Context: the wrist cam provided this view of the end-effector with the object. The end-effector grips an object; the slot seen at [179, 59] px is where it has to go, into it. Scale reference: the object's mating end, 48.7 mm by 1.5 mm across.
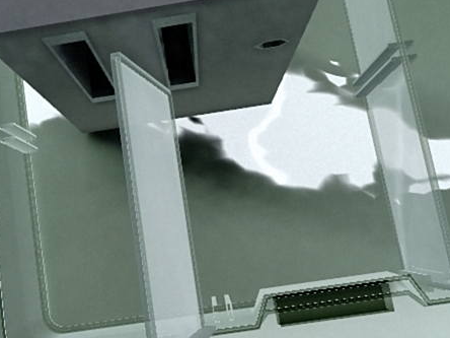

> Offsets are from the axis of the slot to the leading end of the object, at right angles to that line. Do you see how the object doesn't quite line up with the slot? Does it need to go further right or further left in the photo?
It needs to go further right.
